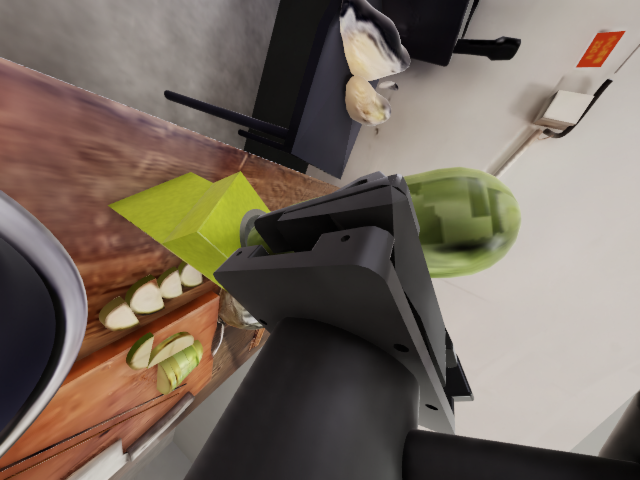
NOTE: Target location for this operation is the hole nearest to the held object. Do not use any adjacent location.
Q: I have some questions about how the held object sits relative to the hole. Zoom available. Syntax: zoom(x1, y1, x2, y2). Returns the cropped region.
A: zoom(140, 60, 500, 420)
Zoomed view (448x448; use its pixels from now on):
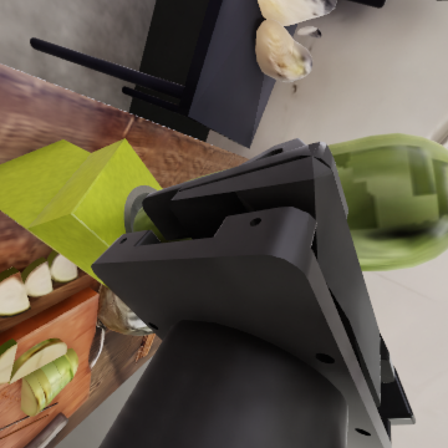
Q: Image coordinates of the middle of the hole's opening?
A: [156, 228]
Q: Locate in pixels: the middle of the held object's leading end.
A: [156, 229]
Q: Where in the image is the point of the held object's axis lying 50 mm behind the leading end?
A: [203, 224]
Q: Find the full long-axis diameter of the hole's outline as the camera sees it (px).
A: 73 px
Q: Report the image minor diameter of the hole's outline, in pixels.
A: 43 px
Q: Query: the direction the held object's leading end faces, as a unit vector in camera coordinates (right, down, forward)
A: [-0.81, 0.09, 0.58]
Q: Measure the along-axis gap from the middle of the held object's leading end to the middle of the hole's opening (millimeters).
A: 8 mm
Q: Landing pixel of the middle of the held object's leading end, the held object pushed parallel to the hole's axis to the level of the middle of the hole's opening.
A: [148, 232]
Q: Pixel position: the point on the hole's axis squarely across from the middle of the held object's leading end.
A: [164, 225]
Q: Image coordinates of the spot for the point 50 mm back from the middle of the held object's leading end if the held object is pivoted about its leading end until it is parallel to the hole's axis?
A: [211, 214]
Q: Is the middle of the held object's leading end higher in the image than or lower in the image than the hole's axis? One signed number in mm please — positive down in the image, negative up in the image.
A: 2
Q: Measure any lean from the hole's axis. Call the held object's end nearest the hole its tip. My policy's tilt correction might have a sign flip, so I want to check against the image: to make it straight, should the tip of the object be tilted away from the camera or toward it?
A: The tip should be tilted toward the camera.
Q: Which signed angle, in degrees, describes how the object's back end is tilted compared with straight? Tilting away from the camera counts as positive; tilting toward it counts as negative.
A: -17°
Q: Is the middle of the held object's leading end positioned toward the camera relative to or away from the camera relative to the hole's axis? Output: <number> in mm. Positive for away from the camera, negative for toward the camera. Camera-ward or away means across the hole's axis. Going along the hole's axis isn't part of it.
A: -13
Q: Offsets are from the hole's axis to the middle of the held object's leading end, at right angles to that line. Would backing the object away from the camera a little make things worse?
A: No
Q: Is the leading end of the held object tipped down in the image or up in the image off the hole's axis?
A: Up
